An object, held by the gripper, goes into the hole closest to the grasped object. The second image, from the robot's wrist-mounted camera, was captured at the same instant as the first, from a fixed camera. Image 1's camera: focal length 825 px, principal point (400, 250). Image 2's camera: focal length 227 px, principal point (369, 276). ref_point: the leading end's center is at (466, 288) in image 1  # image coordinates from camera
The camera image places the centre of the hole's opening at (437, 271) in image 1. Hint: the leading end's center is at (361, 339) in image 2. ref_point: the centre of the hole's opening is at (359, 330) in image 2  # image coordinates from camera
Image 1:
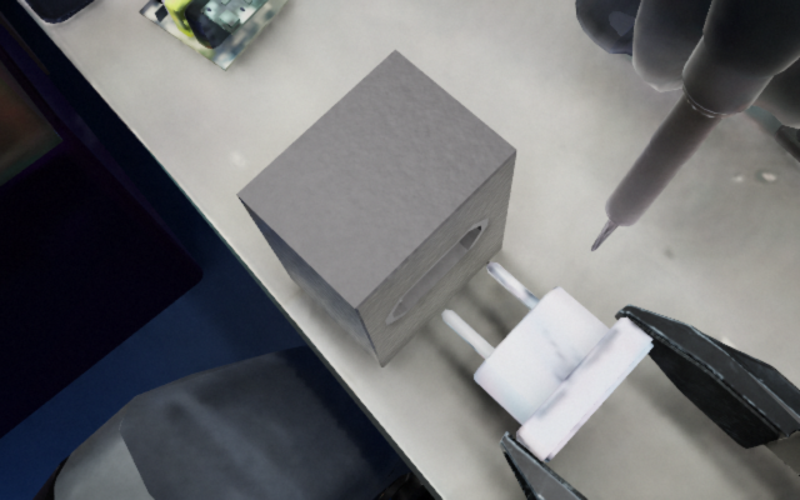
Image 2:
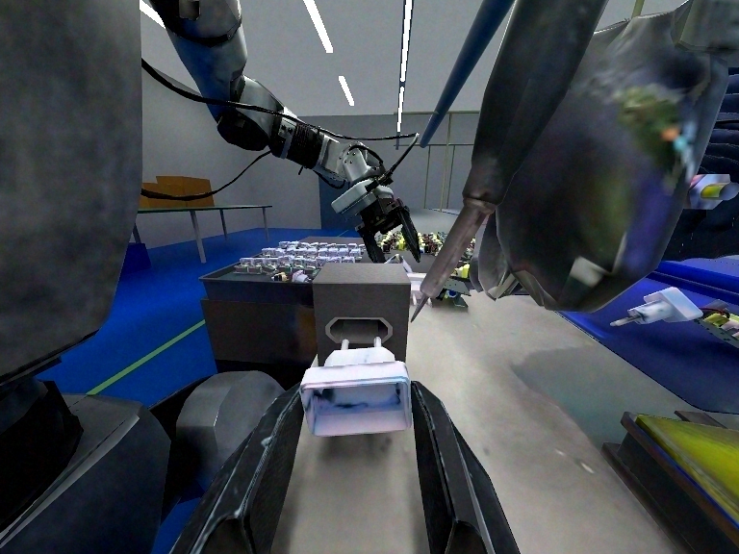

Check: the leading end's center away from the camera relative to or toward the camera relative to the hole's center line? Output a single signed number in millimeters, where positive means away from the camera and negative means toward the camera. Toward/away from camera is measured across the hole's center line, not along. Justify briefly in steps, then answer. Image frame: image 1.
Image 1: leading end at (466, 288), hole at (437, 271)
Image 2: leading end at (361, 339), hole at (359, 330)
Let g be the gap along the axis, d the offset away from image 1's camera, and s the offset downward in image 1
s ≈ -2.0 mm
In image 1 it looks 9.3 mm out along the axis: 0.97 g + 0.22 d = 9.3
In image 2 it looks 4.8 mm out along the axis: 0.53 g + 0.81 d + 0.25 s = 4.8
Solving: g = 9.5 mm, d = 0.3 mm
So: 0.3

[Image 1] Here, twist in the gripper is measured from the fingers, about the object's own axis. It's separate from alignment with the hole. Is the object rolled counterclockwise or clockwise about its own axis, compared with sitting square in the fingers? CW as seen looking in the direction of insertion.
counterclockwise

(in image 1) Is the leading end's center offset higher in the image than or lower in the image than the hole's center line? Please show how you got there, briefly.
Leading end at (466, 288), hole at (437, 271)
Gap along the axis ≈ 9.4 mm
Pushed straight in, it lands at (442, 266)
Its miss has a component of 6.9 px up in the image
Scale that way ≈ 3.45 px/mm
Offset = 6.9 / 3.45 = 2.0 mm
So: higher
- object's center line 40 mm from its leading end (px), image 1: (573, 384)
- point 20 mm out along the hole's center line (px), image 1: (488, 317)
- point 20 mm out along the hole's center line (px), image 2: (357, 350)
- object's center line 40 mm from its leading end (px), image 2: (358, 393)
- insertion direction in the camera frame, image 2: [0.01, -0.32, 0.95]
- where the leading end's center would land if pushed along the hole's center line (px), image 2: (362, 330)
